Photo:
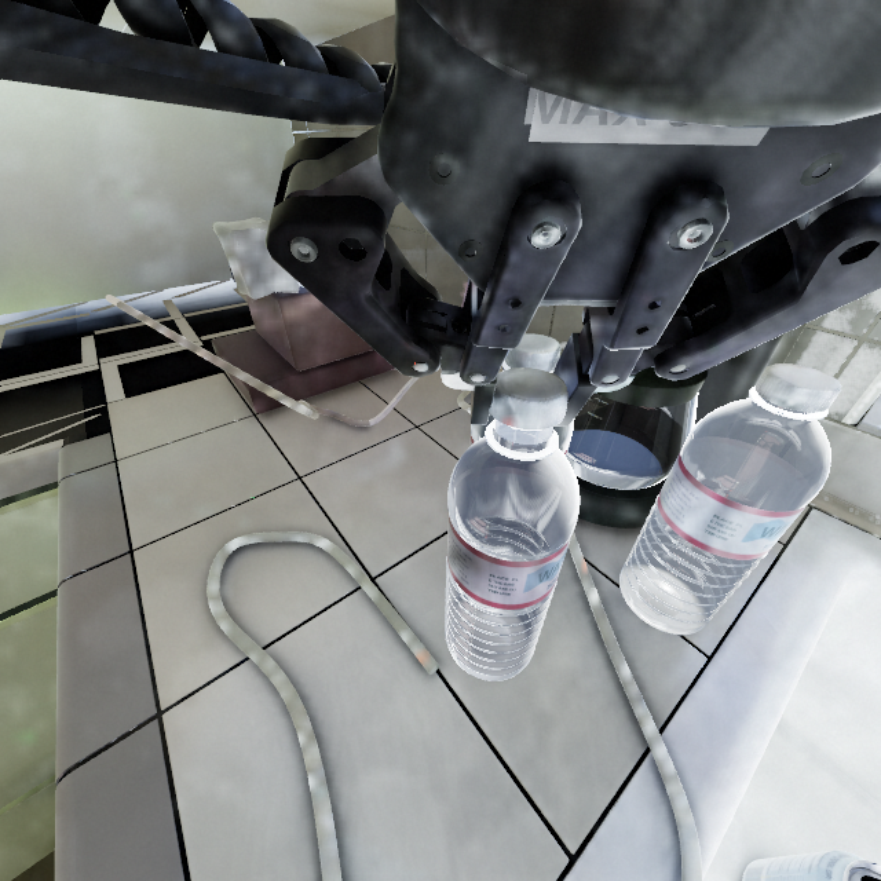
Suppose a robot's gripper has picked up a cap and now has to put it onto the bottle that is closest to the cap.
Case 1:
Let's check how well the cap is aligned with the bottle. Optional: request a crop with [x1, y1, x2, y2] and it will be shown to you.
[450, 350, 590, 490]
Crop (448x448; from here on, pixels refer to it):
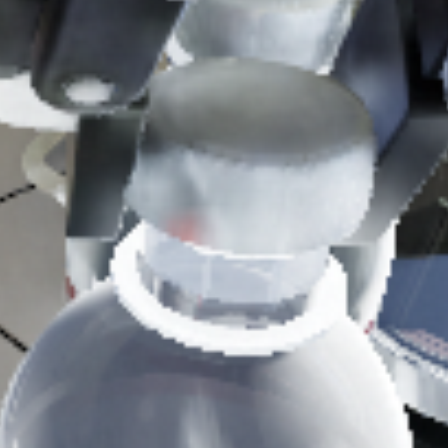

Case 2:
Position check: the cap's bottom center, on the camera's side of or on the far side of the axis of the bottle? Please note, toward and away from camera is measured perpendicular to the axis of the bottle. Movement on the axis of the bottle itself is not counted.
camera's side

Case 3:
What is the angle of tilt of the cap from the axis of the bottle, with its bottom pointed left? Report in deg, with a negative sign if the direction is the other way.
0

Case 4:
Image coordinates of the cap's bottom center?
(240, 189)

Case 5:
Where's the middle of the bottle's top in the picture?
(239, 207)

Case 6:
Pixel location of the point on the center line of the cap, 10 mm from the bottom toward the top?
(252, 117)

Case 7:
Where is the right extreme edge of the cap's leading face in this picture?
(366, 206)

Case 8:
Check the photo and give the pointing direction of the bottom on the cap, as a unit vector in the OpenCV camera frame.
[0.00, 0.81, 0.59]

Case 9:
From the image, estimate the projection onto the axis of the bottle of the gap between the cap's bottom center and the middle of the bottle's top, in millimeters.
7.1 mm

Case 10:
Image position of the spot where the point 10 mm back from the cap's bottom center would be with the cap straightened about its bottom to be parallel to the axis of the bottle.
(252, 118)

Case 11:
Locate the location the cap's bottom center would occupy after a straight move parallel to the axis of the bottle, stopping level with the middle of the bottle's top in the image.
(233, 236)

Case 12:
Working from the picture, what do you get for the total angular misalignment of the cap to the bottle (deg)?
1 degree
